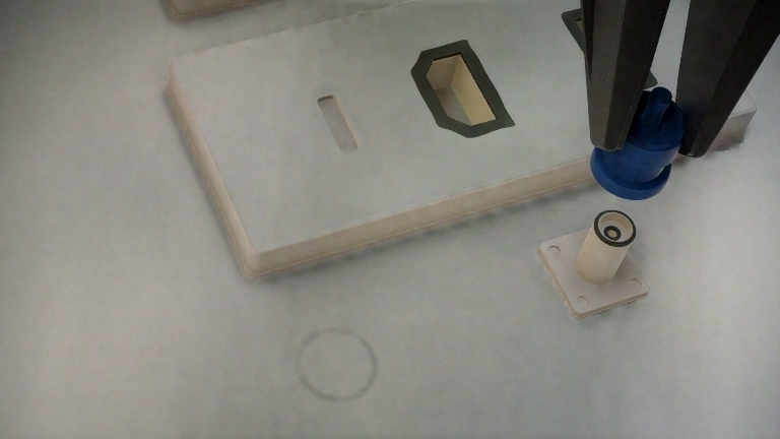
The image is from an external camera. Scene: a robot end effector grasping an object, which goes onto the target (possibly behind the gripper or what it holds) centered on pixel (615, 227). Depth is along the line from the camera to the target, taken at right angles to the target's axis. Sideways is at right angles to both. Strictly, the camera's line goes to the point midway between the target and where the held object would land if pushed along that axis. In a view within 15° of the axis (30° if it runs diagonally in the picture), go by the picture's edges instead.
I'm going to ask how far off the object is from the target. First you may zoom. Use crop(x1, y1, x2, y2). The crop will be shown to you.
crop(500, 60, 730, 290)
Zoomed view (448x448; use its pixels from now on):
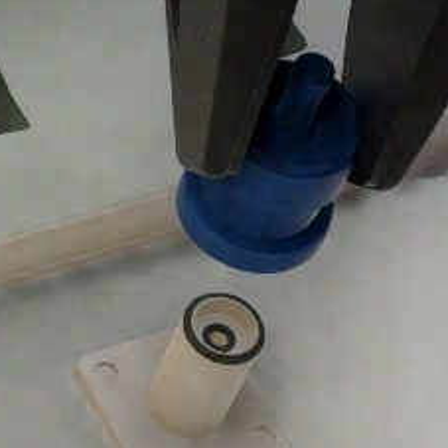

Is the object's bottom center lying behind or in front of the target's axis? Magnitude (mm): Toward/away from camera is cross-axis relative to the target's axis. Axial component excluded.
behind, 1.1 mm

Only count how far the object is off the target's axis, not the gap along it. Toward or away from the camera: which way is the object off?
Away from the camera

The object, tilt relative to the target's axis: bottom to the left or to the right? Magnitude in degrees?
right, 1°

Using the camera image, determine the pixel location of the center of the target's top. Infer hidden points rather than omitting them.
[225, 326]

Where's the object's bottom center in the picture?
[250, 212]

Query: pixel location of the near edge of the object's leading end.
[222, 267]

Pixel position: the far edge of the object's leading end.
[277, 159]

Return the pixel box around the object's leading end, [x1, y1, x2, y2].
[174, 149, 325, 277]

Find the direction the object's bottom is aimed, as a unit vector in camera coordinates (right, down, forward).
[-0.12, 0.55, 0.83]

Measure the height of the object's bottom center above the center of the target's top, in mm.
16.2 mm

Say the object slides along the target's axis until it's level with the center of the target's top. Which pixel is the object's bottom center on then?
[204, 305]

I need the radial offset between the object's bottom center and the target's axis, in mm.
3.0 mm
